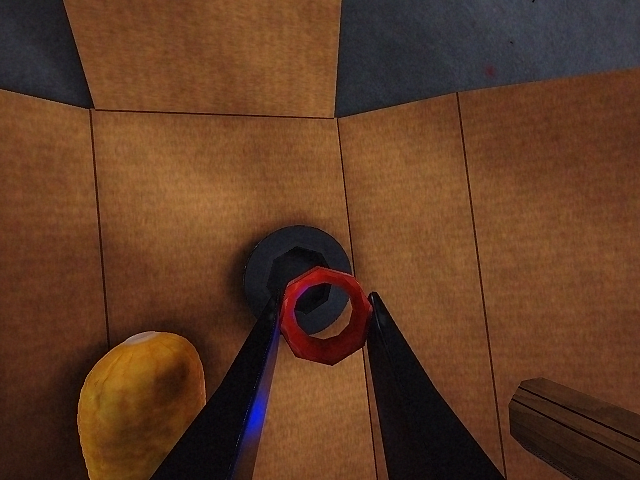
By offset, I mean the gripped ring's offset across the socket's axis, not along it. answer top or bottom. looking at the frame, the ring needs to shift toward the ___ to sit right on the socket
top

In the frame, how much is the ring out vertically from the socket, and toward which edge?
8.6 mm, toward the bottom edge

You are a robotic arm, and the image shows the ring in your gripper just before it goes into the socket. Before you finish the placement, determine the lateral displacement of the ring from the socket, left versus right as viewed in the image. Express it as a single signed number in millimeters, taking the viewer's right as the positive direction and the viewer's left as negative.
+2.2 mm

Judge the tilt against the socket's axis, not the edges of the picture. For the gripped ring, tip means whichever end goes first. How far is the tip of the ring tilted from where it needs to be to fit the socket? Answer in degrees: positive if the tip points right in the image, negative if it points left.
+12.9°

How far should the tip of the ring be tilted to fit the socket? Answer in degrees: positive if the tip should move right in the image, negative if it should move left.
-12.9°

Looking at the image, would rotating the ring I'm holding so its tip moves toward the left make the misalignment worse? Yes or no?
No
